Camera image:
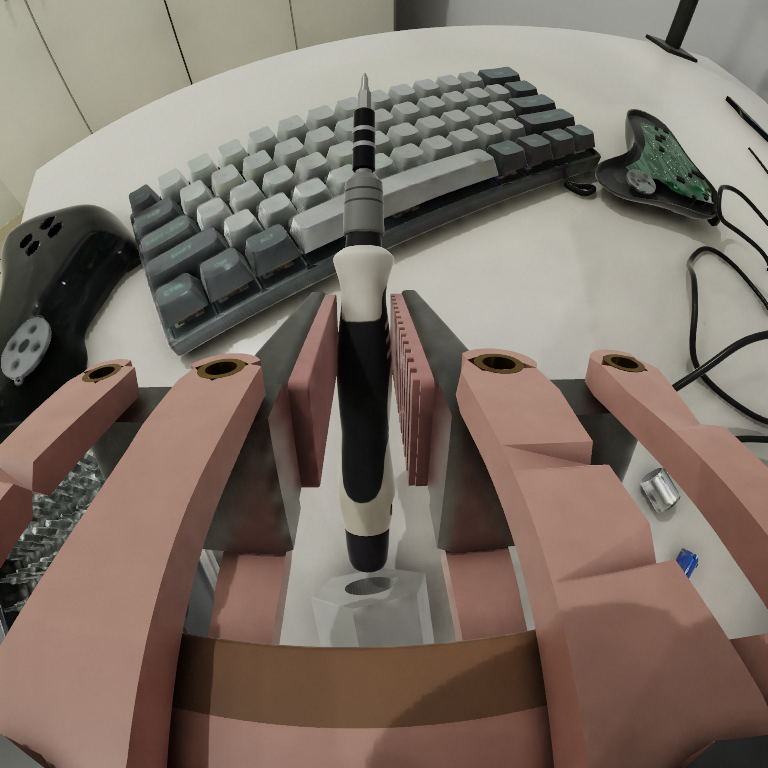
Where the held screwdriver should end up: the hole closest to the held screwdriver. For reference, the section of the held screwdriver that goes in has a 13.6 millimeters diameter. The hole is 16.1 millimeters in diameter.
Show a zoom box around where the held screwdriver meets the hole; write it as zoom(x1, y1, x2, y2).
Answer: zoom(230, 410, 470, 650)
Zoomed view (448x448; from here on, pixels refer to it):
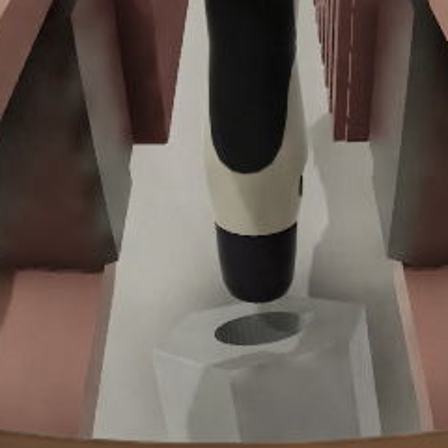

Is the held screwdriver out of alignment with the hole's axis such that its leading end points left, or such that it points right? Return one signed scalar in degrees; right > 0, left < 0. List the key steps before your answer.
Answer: Leading end at [258, 293]
30 mm back along its center line: [254, 128]
If it were straight, that would be at [232, 120]
The difference has a component of 19.6 px right
At about 6.28 px/mm, that's 19.6 / 6.28 = 3.1 mm
Its tail end leans asin(3.1 / 30) = 6° that way, so its leading end points left
=> -6

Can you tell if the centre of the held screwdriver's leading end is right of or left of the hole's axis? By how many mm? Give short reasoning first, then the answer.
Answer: Leading end at [258, 293], hole at [260, 327]
Gap along the axis ≈ 5.7 mm
Pushed straight in, it lands at [263, 323]
Its miss has a component of 2.9 px right
Scale that way ≈ 5.98 px/mm
Offset = 2.9 / 5.98 = 0.5 mm
=> 0.5 mm right

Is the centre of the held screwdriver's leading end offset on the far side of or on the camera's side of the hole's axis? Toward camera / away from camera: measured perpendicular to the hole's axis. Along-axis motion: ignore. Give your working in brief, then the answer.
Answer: Leading end at [258, 293], hole at [260, 327]
Gap along the axis ≈ 5.7 mm
Pushed straight in, it lands at [263, 323]
Its miss has a component of 3.6 px away from the camera
Scale that way ≈ 1.91 px/mm
Offset = 3.6 / 1.91 = 1.9 mm
=> Far side

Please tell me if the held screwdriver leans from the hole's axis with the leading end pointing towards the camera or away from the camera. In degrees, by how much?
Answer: 16° away

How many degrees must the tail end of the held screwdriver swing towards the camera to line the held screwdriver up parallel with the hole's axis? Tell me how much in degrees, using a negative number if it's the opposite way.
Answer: -16
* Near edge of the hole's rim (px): [263, 344]
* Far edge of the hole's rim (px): [258, 313]
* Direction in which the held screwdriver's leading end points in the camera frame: [0.01, 0.99, 0.11]
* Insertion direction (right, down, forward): [0.14, 0.98, -0.16]
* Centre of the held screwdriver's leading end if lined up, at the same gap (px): [255, 296]
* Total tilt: 17°
